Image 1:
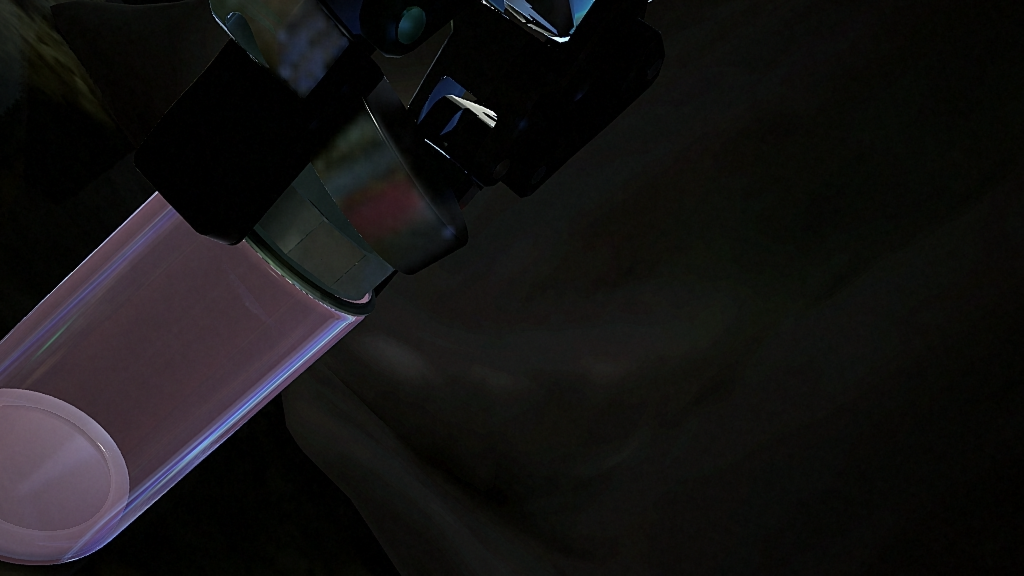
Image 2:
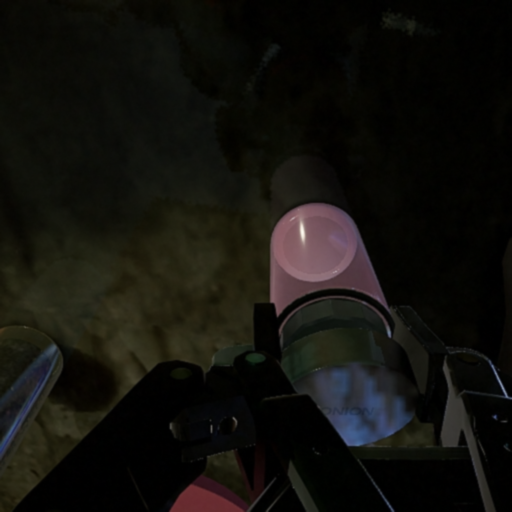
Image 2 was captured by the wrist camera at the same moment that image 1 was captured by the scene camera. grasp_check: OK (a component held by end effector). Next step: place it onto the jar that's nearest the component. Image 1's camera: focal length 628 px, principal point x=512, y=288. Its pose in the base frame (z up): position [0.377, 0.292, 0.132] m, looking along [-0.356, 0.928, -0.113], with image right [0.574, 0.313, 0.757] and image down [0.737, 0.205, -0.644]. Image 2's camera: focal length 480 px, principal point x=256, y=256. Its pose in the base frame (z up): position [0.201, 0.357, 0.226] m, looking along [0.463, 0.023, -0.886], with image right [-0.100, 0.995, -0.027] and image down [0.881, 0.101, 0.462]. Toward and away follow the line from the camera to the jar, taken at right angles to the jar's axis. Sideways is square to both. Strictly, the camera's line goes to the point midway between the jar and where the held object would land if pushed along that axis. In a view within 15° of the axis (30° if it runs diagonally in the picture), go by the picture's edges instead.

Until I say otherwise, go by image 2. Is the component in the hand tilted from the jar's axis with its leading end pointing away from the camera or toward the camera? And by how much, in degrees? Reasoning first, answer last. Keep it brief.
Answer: Leading end at x=339, y=374
10 mm back along its center line: x=344, y=402
If it were straight, that would be at x=343, y=397
The difference has a component of 5.1 px away from the camera
At about 2.52 px/mm, that's 5.1 / 2.52 = 2.0 mm
Its back end leans asin(2.0 / 10) = 12° that way, so its leading end points toward the camera
Answer: Toward, 12 deg
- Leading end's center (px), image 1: x=355, y=176
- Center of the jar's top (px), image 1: x=334, y=194
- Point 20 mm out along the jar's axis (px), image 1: x=411, y=124
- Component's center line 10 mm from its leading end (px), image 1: x=400, y=149
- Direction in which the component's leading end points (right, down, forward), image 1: [-0.87, 0.48, 0.12]
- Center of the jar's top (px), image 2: x=336, y=362
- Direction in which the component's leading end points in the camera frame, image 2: [-0.02, -0.63, 0.78]
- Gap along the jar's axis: 5.5 mm
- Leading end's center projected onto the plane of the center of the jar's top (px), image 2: x=336, y=363
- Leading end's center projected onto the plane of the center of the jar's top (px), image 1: x=335, y=195

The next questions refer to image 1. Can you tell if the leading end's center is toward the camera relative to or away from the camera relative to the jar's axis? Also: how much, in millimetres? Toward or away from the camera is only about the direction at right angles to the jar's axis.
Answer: Toward, 0.1 mm
